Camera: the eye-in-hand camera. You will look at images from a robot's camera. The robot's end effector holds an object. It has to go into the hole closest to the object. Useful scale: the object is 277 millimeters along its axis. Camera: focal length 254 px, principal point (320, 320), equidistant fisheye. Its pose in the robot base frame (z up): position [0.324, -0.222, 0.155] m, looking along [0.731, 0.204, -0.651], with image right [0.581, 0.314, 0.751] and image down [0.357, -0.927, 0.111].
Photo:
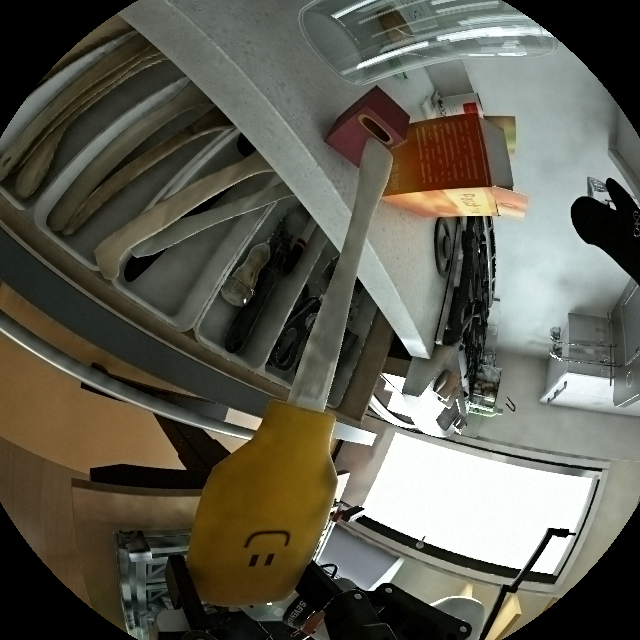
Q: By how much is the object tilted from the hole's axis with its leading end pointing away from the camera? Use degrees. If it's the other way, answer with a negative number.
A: +3

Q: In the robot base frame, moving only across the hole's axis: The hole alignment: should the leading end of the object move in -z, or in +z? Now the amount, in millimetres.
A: 0 mm

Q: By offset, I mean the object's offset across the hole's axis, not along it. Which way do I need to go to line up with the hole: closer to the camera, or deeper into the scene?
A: Closer to the camera.

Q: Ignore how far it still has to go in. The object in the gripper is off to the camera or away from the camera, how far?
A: Away from the camera, 7 mm.

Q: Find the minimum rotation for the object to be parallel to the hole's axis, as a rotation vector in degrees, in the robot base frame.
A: [4, 0, 1]

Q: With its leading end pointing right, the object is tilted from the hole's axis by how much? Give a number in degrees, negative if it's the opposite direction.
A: -2

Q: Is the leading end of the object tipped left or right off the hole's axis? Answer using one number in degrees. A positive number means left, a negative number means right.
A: +2

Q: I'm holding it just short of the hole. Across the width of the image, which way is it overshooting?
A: To the right.

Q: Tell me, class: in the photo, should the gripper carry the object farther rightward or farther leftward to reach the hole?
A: It should carry it farther leftward.

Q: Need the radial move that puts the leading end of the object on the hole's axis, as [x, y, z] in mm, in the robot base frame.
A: [-9.6, 0.0, -0.4]

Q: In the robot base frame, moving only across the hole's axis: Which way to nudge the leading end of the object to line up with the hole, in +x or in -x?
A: -x

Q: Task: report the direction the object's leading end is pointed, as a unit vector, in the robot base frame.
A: [0.03, 1.00, -0.06]
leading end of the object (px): (381, 146)
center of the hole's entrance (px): (376, 129)
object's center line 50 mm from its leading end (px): (368, 194)
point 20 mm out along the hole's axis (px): (370, 145)
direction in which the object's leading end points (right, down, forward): [0.28, -0.92, 0.26]
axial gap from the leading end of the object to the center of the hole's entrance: 9 mm
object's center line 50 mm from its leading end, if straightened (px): (364, 197)
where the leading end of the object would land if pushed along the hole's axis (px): (383, 140)
